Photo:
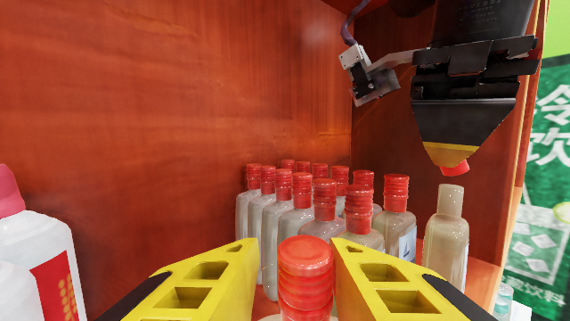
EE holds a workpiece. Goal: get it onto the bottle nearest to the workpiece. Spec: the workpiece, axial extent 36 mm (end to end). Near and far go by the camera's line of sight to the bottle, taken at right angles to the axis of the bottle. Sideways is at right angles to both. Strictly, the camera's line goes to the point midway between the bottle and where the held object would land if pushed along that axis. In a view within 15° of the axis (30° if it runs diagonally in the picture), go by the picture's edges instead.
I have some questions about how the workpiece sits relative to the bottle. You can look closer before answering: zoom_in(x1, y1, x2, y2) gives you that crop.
zoom_in(410, 110, 510, 210)
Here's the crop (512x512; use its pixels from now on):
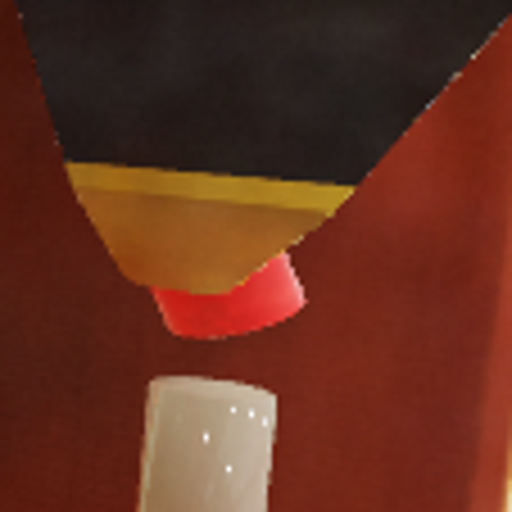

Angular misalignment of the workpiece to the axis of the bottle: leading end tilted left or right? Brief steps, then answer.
Leading end at (235, 315)
10 mm back along its center line: (214, 268)
If it were straight, that would be at (240, 264)
The difference has a component of 25.2 px left
At about 6.89 px/mm, that's 25.2 / 6.89 = 3.7 mm
Its upper end leans asin(3.7 / 10) = 22° that way, so its leading end points right
Answer: right
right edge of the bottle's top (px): (277, 398)
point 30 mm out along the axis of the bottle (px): (226, 231)
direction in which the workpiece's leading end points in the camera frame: [0.43, 0.90, 0.03]
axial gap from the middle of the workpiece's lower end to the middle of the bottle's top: 12.8 mm
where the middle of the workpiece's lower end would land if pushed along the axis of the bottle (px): (229, 380)
